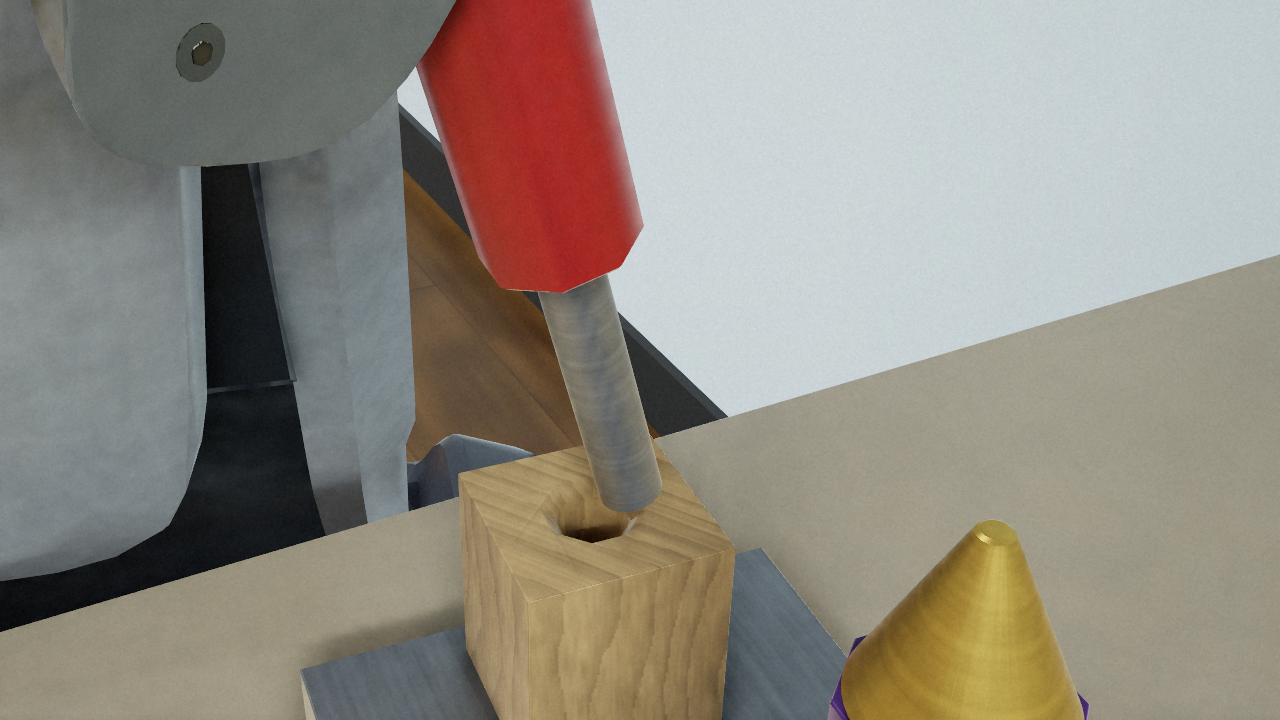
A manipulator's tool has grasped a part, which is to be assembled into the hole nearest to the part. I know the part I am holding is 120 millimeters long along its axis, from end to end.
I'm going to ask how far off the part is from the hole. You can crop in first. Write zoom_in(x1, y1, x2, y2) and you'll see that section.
zoom_in(430, 280, 870, 720)
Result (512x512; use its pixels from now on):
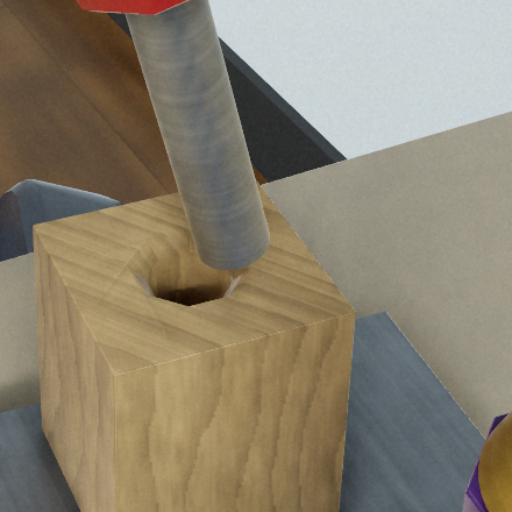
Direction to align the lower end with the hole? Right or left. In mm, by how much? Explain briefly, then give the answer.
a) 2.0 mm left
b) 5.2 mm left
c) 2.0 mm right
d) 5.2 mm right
Lower end at (234, 246), hole at (189, 266)
Gap along the axis ≈ 8.3 mm
Pushed straight in, it lands at (232, 303)
Its miss has a component of 44.3 px right
Scale that way ≈ 8.45 px/mm
Offset = 44.3 / 8.45 = 5.2 mm
Answer: b
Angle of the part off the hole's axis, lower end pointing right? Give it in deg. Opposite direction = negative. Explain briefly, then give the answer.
Lower end at (234, 246)
30 mm back along its center line: (176, 42)
If it were straight, that would be at (242, 17)
The difference has a component of 64.6 px left
At about 9.65 px/mm, that's 64.6 / 9.65 = 6.7 mm
Its rear end leans asin(6.7 / 30) = 13° that way, so its lower end points right
Answer: 13
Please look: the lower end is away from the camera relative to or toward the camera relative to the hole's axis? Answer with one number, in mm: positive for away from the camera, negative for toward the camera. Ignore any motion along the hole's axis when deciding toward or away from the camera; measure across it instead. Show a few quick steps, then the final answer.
Lower end at (234, 246), hole at (189, 266)
Gap along the axis ≈ 8.3 mm
Pushed straight in, it lands at (232, 303)
Its miss has a component of 36.5 px toward the camera
Scale that way ≈ 5.3 px/mm
Offset = 36.5 / 5.3 = 6.9 mm
Answer: -6.9
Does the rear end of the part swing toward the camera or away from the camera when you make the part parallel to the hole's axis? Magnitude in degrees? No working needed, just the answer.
7° away
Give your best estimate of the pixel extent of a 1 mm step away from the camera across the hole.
5.1
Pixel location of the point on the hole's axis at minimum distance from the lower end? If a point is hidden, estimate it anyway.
(190, 210)
